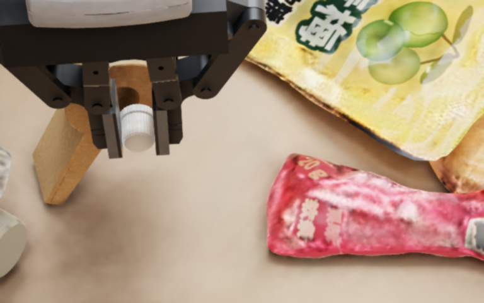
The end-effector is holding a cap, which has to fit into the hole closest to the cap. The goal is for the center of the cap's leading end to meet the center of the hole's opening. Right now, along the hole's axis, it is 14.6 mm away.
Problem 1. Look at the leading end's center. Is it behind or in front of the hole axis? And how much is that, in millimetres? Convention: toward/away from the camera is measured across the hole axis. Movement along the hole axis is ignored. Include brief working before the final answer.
Leading end at (137, 114), hole at (118, 101)
Gap along the axis ≈ 14.6 mm
Pushed straight in, it lands at (130, 92)
Its miss has a component of 5.2 px toward the viewer
Scale that way ≈ 1.26 px/mm
Offset = 5.2 / 1.26 = 4.1 mm
So: In front, 4.1 mm
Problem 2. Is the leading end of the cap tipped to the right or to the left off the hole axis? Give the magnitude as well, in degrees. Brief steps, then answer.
Leading end at (137, 114)
10 mm back along its center line: (137, 130)
If it were straight, that would be at (141, 129)
The difference has a component of 4.3 px to the left
At about 2.03 px/mm, that's 4.3 / 2.03 = 2.1 mm
Its tail end leans asin(2.1 / 10) = 12° that way, so its leading end points to the right
So: Right, 12°
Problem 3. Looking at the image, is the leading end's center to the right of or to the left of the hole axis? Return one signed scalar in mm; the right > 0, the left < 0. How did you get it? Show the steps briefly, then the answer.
Leading end at (137, 114), hole at (118, 101)
Gap along the axis ≈ 14.6 mm
Pushed straight in, it lands at (130, 92)
Its miss has a component of 14.0 px to the right
Scale that way ≈ 2.0 px/mm
Offset = 14.0 / 2.0 = 7.0 mm
So: 7.0
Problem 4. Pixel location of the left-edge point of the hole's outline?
(97, 108)
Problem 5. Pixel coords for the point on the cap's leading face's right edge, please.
(155, 112)
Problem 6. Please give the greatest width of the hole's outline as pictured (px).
44 px
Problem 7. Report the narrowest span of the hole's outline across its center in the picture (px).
28 px
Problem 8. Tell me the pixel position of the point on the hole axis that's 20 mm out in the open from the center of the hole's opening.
(127, 131)
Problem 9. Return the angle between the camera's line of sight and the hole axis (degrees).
51°
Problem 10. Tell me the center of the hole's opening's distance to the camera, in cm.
89.2 cm
